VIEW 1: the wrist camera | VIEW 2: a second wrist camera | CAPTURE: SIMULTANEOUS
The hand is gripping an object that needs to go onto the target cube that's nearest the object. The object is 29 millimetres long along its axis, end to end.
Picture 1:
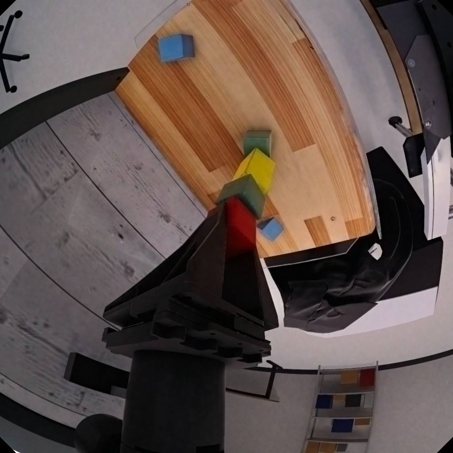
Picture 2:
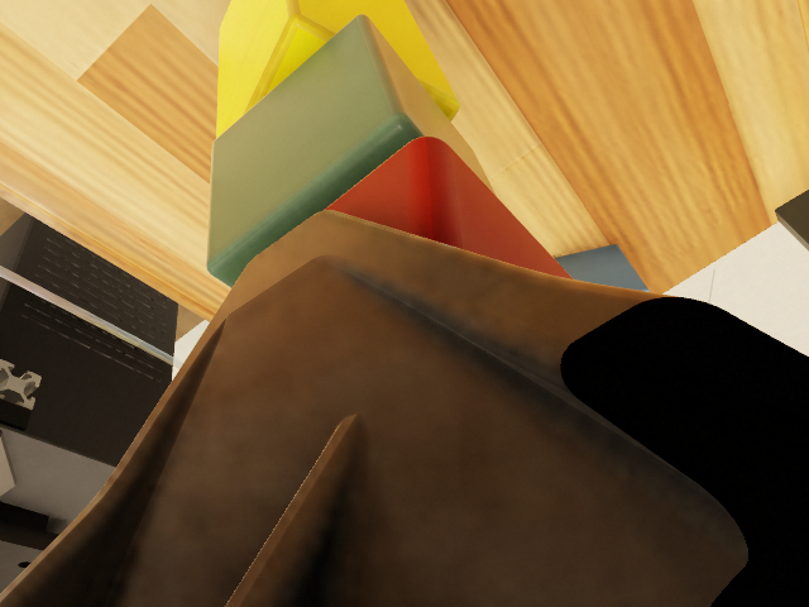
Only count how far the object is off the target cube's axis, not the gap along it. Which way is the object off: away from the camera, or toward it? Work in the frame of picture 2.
toward
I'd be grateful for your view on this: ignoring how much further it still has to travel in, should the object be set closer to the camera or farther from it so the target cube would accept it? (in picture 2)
farther
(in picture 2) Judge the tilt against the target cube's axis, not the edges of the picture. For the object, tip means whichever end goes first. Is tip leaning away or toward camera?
away
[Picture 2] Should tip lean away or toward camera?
toward
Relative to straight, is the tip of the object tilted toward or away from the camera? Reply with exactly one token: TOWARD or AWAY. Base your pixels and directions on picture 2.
AWAY
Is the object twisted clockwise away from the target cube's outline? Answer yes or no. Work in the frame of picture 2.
No
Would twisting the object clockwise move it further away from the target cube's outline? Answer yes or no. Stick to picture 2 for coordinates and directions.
No
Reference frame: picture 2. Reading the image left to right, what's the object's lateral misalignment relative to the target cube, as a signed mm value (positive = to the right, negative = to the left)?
+3 mm
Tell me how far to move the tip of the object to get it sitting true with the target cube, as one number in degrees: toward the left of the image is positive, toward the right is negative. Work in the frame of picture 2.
9.9°
